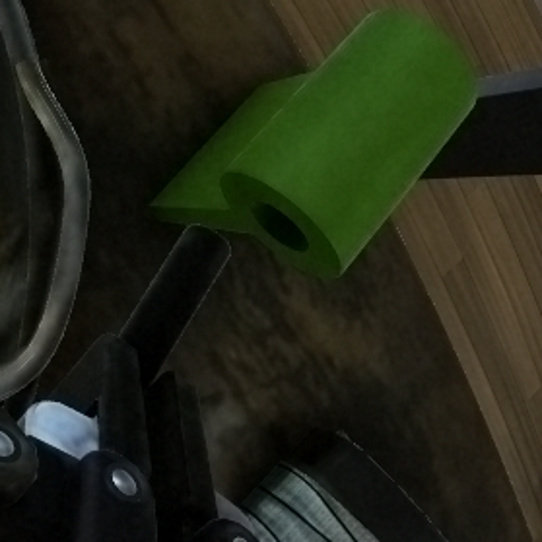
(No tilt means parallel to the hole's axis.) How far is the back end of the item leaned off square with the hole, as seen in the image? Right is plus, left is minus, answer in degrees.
9°
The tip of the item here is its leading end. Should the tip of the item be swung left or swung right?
It should be swung right.
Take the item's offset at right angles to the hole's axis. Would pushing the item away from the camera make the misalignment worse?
No
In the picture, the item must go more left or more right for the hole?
More right
